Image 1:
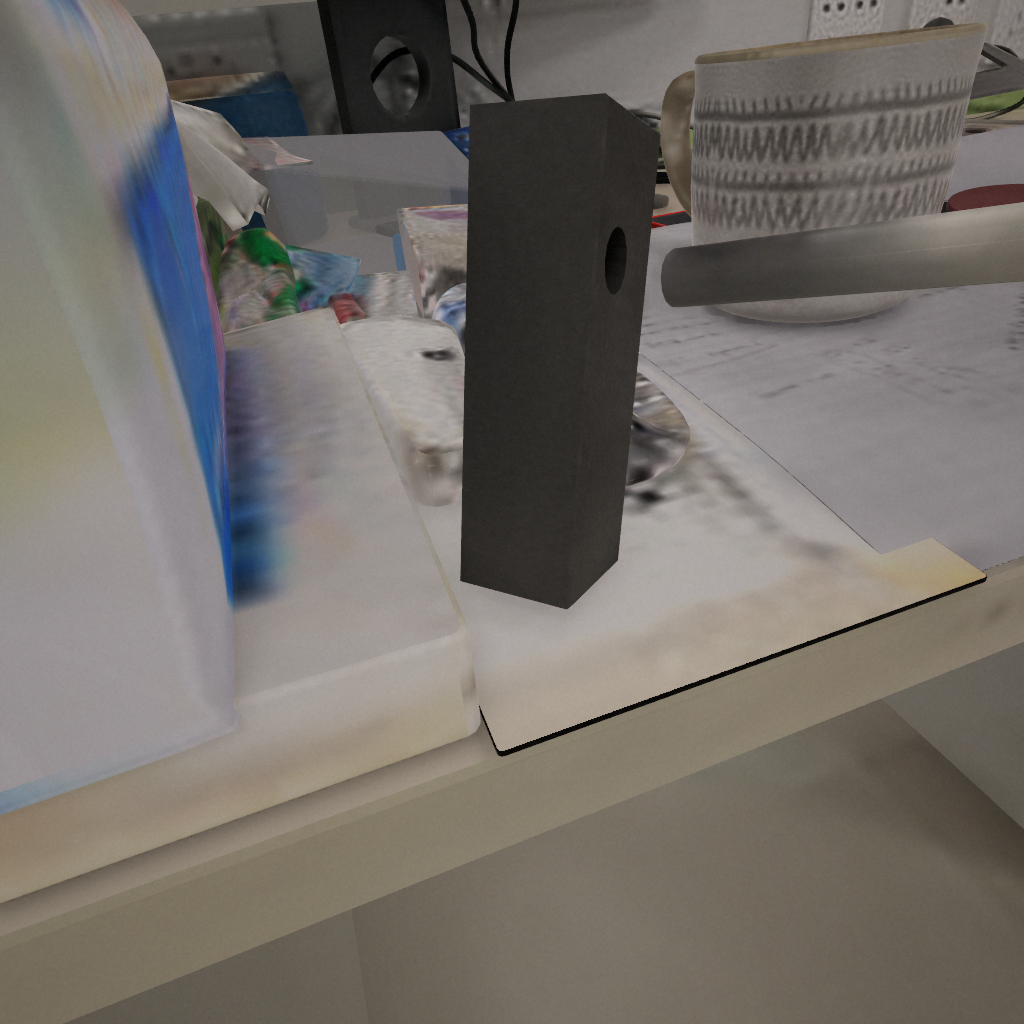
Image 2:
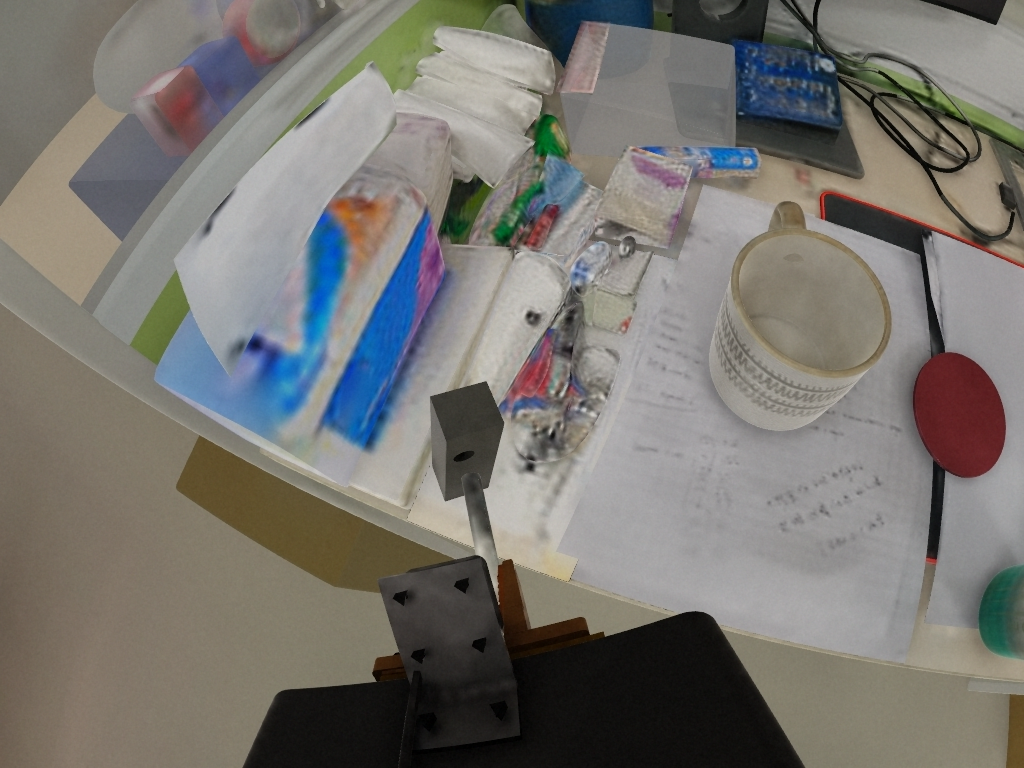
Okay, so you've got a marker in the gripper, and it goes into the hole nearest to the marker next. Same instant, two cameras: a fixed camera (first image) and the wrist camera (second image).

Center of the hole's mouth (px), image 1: [616, 261]
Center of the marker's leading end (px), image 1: [671, 279]
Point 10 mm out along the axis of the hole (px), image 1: [676, 262]
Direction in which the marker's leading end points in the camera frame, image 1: [-0.79, -0.11, 0.61]
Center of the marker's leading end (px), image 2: [470, 476]
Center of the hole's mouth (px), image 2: [464, 456]
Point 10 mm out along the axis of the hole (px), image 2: [471, 475]
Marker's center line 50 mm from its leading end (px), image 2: [491, 578]
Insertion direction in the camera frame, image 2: [-0.37, -0.81, 0.45]
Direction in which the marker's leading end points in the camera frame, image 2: [-0.21, -0.78, 0.59]
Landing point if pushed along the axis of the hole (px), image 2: [463, 458]
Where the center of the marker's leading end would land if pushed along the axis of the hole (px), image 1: [614, 277]
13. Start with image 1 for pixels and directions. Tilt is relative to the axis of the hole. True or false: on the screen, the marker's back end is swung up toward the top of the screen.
True
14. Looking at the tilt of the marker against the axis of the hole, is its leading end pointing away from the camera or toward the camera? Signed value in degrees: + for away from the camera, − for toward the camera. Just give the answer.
10
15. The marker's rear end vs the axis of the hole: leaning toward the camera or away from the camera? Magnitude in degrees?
Toward, 10 degrees
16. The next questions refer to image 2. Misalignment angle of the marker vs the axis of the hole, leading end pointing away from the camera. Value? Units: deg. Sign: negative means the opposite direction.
9
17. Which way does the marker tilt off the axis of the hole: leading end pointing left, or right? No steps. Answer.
Right
